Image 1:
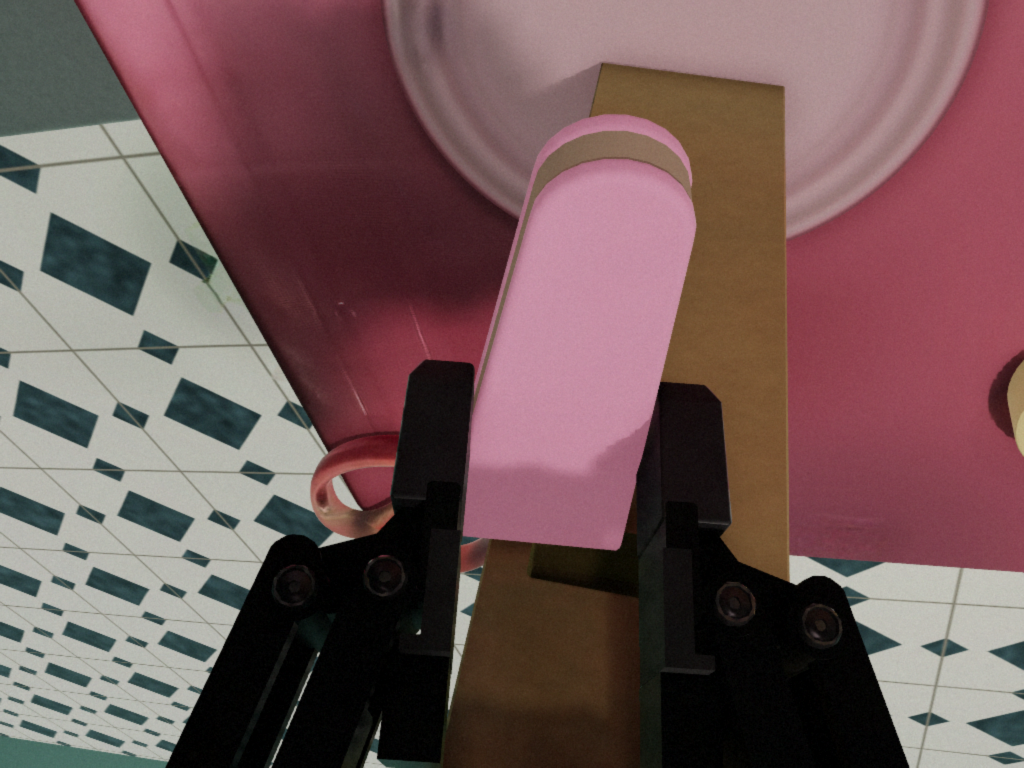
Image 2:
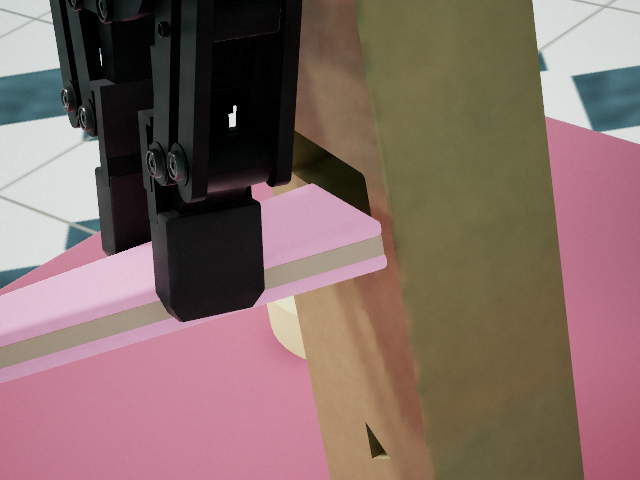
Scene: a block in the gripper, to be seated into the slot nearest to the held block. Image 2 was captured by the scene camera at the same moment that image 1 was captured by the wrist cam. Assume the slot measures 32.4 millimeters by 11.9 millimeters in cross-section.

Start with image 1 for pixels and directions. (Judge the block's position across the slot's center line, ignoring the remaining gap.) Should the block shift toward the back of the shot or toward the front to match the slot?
Toward the front

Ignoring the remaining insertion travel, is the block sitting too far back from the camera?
Yes.

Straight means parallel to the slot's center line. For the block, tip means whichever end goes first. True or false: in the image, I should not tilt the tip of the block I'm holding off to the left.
True

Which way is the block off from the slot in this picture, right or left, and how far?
Left, 17 mm

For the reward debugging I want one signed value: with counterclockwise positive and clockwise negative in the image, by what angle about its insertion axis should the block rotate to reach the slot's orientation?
-8°

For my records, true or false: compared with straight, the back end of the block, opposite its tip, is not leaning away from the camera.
True

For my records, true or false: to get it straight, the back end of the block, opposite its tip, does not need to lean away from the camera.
False

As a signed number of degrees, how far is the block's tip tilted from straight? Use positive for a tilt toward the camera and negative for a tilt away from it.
-3°
